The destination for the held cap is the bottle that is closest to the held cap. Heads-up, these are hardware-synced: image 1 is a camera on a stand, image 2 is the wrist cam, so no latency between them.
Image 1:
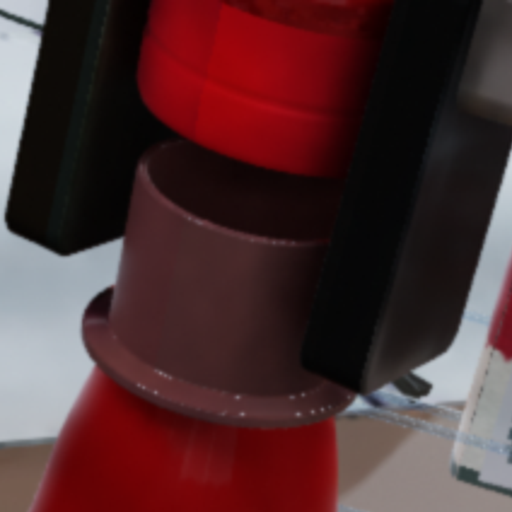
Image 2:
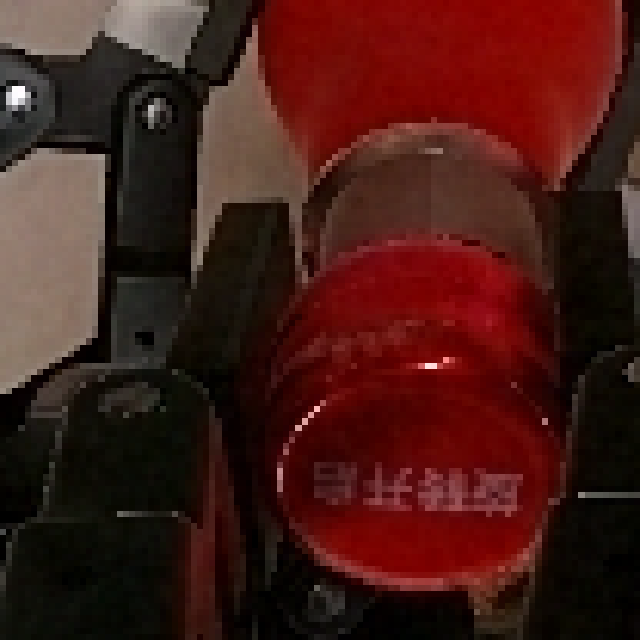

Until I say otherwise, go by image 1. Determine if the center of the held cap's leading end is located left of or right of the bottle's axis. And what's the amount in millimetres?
0.5 mm right

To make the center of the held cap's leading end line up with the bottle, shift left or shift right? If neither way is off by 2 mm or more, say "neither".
neither

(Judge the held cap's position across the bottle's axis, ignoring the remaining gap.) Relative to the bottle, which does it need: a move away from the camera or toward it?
toward

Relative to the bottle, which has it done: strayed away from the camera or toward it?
away
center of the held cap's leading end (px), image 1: [280, 113]
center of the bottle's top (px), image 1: [259, 186]
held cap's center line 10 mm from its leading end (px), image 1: [302, 15]
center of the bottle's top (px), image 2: [428, 333]
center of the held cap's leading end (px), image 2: [422, 361]
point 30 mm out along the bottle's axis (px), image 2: [422, 531]
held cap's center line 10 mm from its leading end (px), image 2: [419, 424]
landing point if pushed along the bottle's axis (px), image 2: [423, 319]
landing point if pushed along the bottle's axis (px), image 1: [265, 180]

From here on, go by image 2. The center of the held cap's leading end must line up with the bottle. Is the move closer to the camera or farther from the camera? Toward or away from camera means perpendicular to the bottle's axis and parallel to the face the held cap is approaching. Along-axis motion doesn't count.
farther
